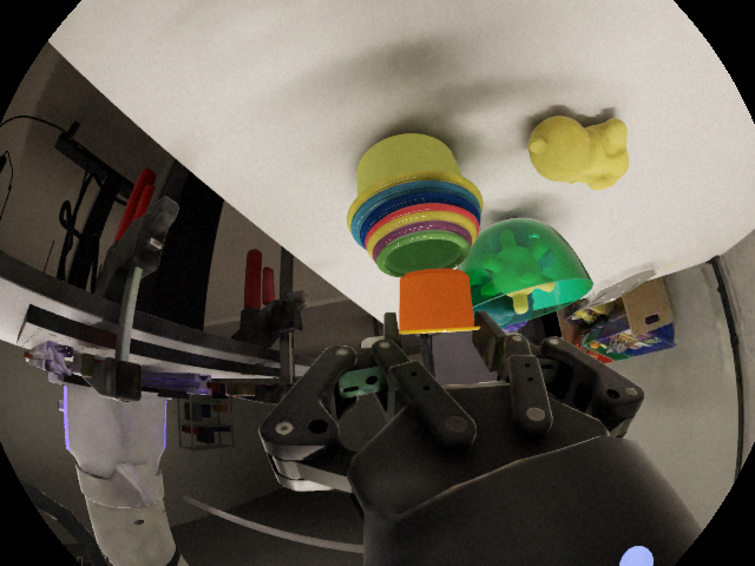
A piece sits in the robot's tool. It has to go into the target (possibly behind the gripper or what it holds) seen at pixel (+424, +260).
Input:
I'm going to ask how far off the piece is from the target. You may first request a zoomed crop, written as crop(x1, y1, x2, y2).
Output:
crop(340, 220, 490, 370)
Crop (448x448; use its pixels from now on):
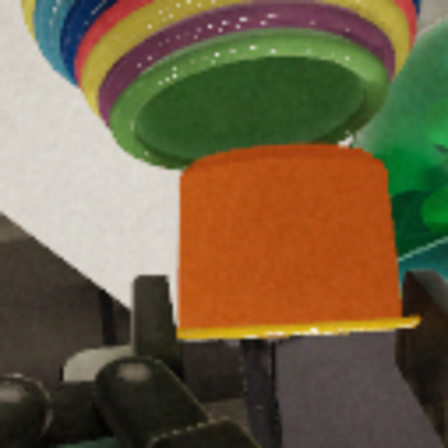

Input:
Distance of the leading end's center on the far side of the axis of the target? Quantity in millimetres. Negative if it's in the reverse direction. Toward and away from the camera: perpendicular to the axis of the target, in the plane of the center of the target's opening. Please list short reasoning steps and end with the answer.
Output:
Leading end at [281, 162], target at [252, 119]
Gap along the axis ≈ 5.8 mm
Pushed straight in, it lands at [276, 137]
Its miss has a component of 21.7 px farther from the camera
Scale that way ≈ 2.09 px/mm
Offset = 21.7 / 2.09 = 10.4 mm
Answer: +10.4

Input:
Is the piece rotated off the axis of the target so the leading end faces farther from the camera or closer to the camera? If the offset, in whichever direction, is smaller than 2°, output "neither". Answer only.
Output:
Closer

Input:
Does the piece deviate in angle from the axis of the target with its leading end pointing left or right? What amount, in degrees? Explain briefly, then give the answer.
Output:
Leading end at [281, 162]
30 mm back along its center line: [289, 312]
If it were straight, that would be at [306, 307]
The difference has a component of 17.9 px left
At about 5.15 px/mm, that's 17.9 / 5.15 = 3.5 mm
Its back end leans asin(3.5 / 30) = 7° that way, so its leading end points right
Answer: 7° right

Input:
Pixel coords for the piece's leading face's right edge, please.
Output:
[379, 156]

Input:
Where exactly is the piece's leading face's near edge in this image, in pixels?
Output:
[276, 142]

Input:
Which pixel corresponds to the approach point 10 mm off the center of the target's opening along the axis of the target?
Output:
[261, 166]

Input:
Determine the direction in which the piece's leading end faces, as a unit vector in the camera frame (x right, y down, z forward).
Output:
[-0.03, -0.99, 0.16]

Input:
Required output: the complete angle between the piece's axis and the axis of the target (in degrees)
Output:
13
